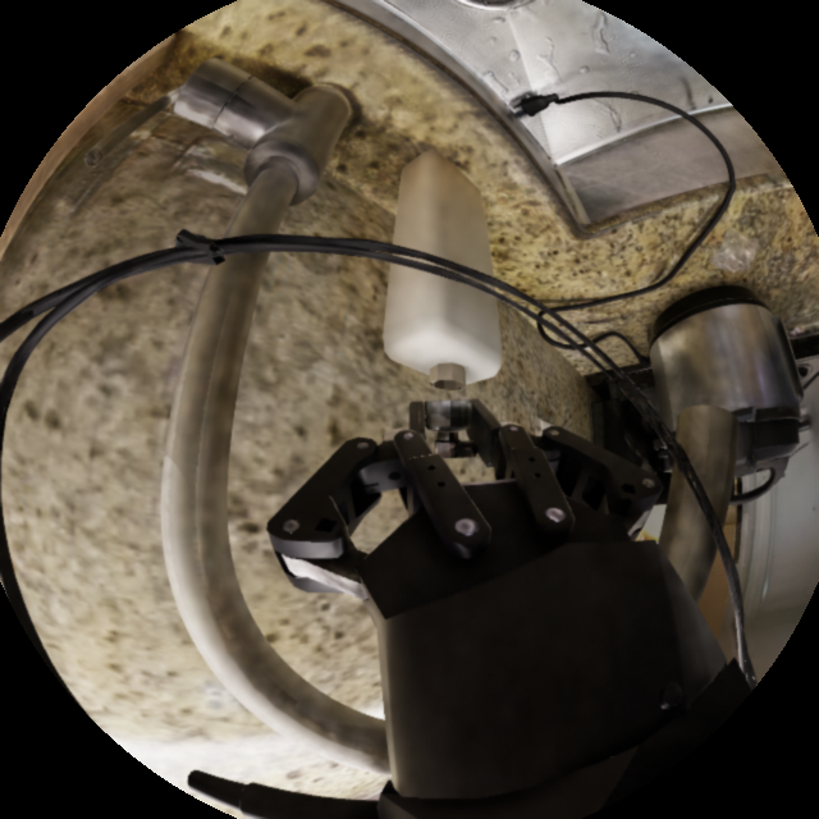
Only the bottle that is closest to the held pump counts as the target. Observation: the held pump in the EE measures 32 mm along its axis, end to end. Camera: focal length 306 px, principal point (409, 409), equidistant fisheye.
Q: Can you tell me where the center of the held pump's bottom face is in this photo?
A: (448, 399)
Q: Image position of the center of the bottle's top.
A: (447, 385)
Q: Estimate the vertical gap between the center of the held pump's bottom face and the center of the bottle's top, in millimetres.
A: 8.2 mm
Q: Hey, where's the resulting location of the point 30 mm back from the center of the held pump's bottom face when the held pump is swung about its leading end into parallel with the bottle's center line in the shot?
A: (446, 456)
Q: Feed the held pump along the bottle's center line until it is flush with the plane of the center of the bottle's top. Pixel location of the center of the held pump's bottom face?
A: (448, 384)
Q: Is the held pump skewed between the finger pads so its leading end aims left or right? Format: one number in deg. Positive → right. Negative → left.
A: 2
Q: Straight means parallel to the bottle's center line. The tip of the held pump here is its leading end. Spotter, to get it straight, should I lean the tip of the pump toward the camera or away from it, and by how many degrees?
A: Away from the camera, 18°
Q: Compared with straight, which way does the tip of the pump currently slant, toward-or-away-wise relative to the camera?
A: Toward the camera
